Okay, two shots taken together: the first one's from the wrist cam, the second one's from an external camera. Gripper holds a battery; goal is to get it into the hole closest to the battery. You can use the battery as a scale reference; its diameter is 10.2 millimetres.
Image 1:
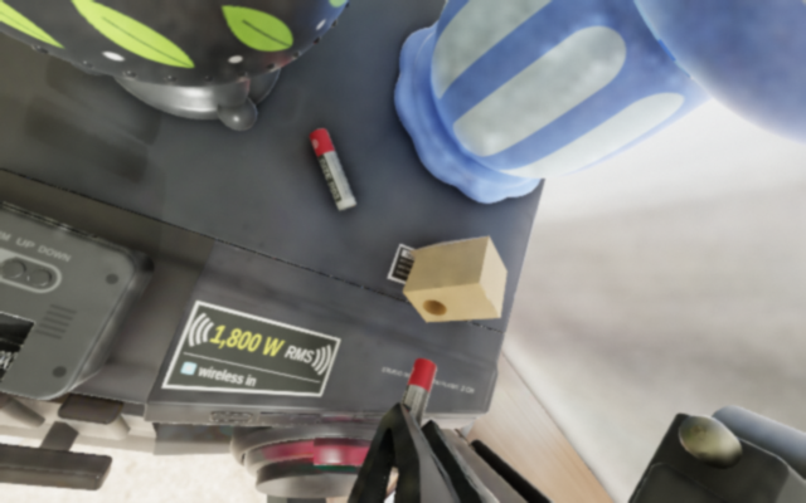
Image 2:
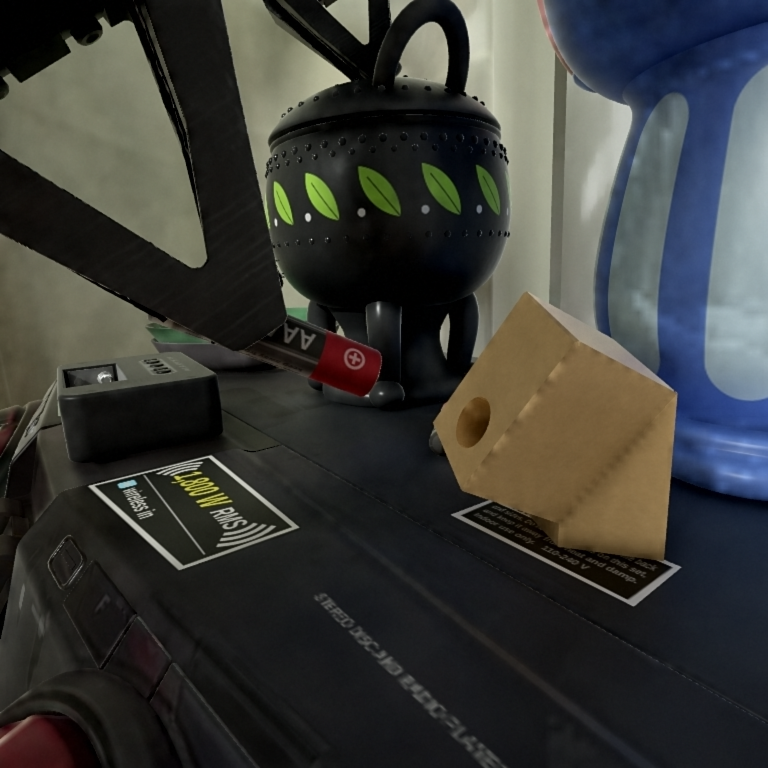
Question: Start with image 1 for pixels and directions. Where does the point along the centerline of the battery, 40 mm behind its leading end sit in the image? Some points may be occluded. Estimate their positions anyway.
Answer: (397, 456)

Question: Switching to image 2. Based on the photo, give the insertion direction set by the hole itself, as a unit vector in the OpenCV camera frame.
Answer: [0.85, 0.35, 0.39]

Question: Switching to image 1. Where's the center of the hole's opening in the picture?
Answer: (434, 307)

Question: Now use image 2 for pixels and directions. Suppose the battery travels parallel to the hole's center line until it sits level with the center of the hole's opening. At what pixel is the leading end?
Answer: (482, 420)

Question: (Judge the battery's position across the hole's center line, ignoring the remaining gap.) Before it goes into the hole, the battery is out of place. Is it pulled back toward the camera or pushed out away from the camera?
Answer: Pulled back

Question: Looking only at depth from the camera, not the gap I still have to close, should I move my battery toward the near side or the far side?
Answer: Toward the far side.

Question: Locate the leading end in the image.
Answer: (375, 376)

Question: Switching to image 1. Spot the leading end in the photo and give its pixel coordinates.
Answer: (427, 361)

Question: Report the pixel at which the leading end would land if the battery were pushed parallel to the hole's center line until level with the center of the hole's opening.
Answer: (441, 310)

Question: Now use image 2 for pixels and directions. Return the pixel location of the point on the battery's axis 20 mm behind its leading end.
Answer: (286, 342)

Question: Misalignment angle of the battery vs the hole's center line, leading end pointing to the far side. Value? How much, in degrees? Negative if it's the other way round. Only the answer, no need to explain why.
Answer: -1

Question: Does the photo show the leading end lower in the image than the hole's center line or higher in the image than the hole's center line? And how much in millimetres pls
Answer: Higher, 1.3 mm

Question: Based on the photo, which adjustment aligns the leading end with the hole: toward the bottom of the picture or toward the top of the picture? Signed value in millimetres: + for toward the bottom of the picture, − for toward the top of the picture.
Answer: 1.3

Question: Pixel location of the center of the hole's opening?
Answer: (472, 422)

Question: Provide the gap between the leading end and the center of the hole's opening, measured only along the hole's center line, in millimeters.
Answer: 28.4 mm
